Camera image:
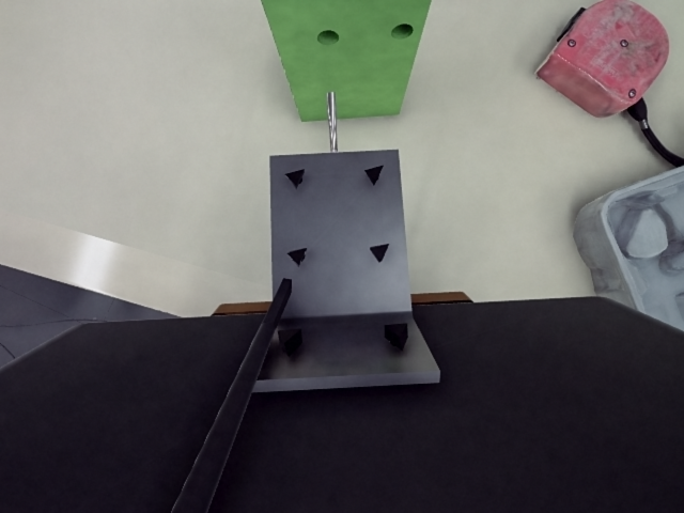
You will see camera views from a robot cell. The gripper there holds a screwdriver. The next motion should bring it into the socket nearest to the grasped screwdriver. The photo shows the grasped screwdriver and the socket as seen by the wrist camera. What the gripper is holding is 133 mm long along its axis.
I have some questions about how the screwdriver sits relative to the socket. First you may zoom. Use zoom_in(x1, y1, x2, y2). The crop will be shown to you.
zoom_in(240, 0, 420, 180)
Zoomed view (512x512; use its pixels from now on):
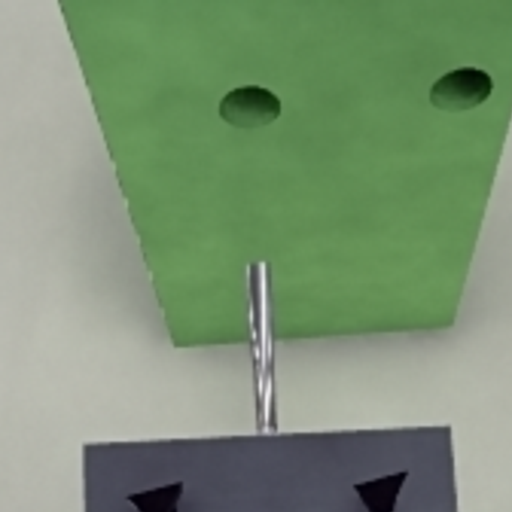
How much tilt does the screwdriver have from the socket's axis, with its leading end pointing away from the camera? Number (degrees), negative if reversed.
-20
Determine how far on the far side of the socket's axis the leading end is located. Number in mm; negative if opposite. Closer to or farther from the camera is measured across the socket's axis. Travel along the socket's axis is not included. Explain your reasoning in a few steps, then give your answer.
Leading end at (257, 263), socket at (249, 108)
Gap along the axis ≈ 23.3 mm
Pushed straight in, it lands at (248, 107)
Its miss has a component of 1.5 px nearer to the camera
Scale that way ≈ 5.31 px/mm
Offset = 1.5 / 5.31 = 0.3 mm
Final answer: -0.3
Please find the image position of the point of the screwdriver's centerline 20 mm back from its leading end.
(266, 412)
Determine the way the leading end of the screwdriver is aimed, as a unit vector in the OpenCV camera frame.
[-0.05, -0.96, -0.28]
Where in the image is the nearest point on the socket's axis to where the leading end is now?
(258, 264)
